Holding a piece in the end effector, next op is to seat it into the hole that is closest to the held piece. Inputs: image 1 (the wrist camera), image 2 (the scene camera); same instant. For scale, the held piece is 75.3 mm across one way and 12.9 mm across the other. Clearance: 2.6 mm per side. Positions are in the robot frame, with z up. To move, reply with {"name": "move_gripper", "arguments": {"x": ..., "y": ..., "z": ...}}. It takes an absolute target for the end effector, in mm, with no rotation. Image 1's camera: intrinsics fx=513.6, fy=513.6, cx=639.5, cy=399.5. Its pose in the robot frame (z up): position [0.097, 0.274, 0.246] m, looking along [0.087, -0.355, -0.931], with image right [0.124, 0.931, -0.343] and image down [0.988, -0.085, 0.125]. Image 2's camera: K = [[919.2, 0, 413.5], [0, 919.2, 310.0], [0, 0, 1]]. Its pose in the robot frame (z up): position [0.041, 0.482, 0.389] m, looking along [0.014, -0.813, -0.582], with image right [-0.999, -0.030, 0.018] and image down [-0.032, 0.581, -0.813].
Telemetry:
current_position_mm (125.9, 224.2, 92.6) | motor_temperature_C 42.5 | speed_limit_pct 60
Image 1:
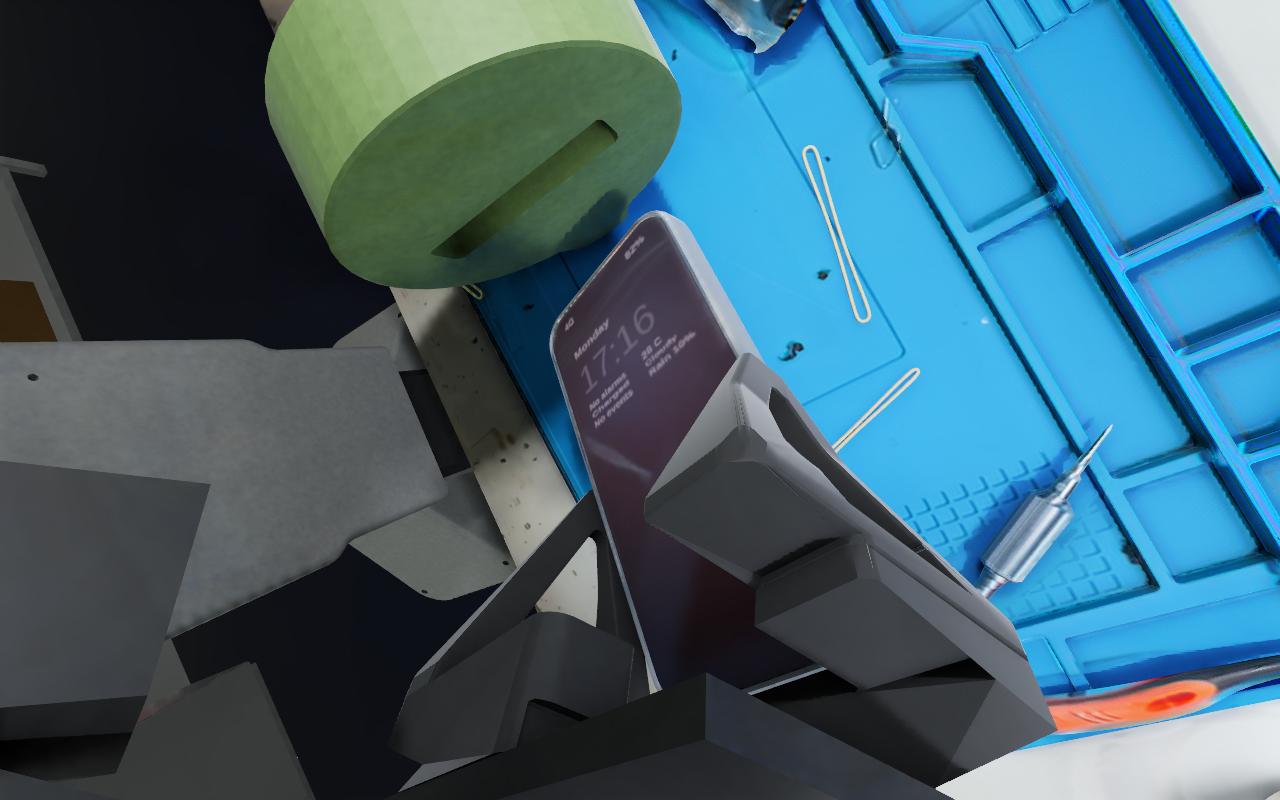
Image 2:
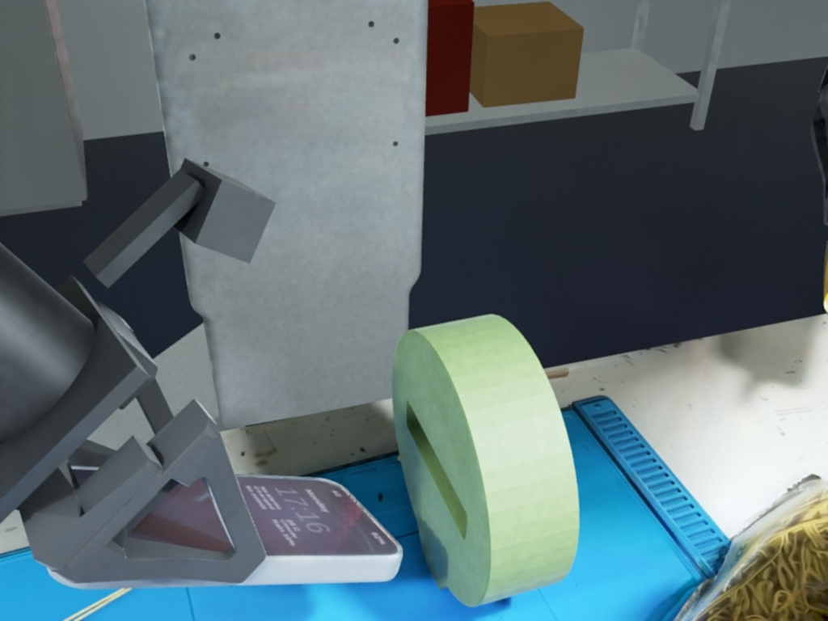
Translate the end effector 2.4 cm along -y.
{"name": "move_gripper", "arguments": {"x": 125.9, "y": 200.2, "z": 92.6}}

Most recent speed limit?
60%
